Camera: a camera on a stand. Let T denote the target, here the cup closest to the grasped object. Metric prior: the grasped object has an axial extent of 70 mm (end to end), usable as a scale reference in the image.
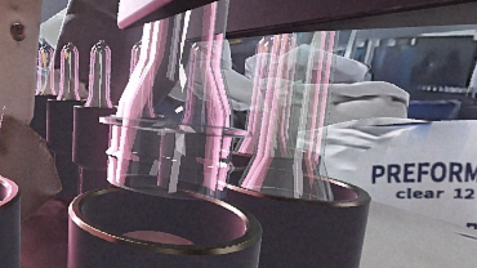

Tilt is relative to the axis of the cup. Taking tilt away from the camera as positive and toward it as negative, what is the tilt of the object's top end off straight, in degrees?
+5°

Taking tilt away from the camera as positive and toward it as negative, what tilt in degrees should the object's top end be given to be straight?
-5°

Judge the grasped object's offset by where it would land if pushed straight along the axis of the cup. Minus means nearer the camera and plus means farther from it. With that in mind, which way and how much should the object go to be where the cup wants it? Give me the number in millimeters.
-3.0 mm

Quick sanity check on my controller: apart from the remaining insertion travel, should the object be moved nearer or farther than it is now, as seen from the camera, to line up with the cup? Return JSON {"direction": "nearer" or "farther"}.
{"direction": "nearer"}

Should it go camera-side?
Yes.

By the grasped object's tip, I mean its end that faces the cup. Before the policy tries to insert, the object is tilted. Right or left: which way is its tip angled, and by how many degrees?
Left, 2 degrees
